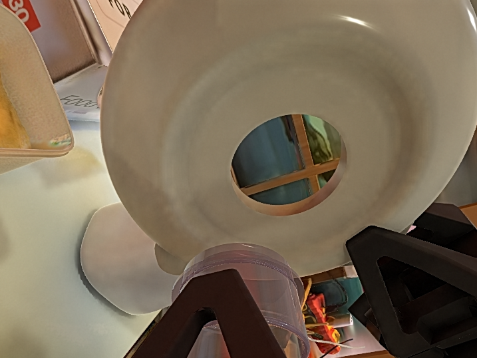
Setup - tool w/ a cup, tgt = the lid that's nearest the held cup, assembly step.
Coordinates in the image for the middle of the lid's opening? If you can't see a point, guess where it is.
(290, 180)

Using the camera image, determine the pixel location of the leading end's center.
(237, 281)

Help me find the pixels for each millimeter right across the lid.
2.7

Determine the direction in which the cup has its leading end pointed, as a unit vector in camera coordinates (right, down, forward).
[-0.02, -0.73, 0.68]

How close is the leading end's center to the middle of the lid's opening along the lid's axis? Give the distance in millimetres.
28 mm

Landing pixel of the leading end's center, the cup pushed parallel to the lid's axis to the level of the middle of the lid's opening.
(233, 230)

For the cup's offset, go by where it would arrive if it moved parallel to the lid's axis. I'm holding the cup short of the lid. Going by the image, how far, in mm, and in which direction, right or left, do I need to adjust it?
25 mm, right

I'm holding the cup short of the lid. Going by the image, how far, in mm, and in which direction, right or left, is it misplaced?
25 mm, left

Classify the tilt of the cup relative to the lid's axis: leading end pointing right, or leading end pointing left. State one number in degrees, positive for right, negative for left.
1.6

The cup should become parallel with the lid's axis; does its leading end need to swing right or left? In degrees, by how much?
left, 1.6°

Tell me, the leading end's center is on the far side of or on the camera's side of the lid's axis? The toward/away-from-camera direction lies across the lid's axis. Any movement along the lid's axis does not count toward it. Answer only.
far side

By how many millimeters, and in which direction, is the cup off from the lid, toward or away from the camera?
20 mm away from the camera

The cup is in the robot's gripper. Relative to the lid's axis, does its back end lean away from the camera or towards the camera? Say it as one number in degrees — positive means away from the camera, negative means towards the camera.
-0.6
